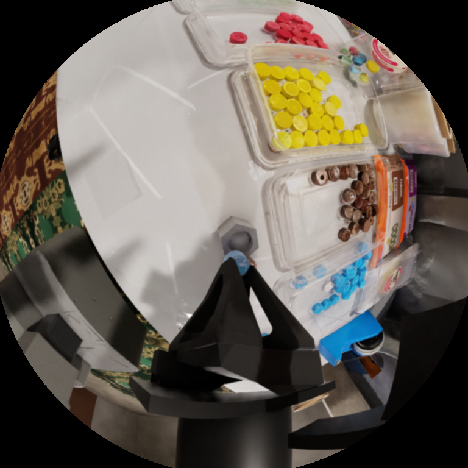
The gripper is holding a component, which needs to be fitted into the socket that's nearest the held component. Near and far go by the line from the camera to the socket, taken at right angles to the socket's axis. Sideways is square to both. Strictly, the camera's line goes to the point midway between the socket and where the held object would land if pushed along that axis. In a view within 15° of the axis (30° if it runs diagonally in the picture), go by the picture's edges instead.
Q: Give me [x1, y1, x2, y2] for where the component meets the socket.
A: [180, 200, 280, 300]
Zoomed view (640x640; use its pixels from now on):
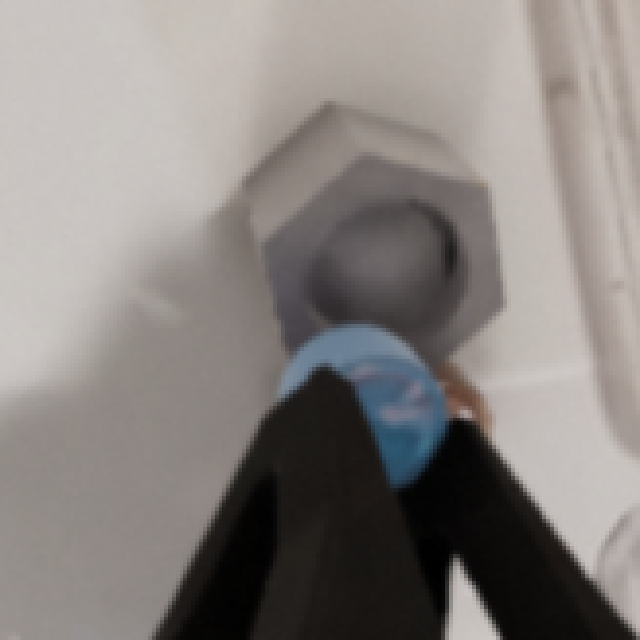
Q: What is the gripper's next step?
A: Swing the component's rear end 5° left, pivoting on its leading end. Move the component 11 mm right and 8 mm toward the camera. Then slide it straight in.
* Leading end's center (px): (349, 390)
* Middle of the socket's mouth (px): (387, 277)
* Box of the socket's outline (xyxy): [303, 197, 470, 354]
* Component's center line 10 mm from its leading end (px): (369, 424)
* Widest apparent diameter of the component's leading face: 146 px
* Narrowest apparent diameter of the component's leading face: 127 px
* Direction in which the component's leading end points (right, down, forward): [-0.25, -0.28, 0.93]
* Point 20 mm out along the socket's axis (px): (422, 340)
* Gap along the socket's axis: 10 mm
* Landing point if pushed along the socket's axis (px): (336, 356)
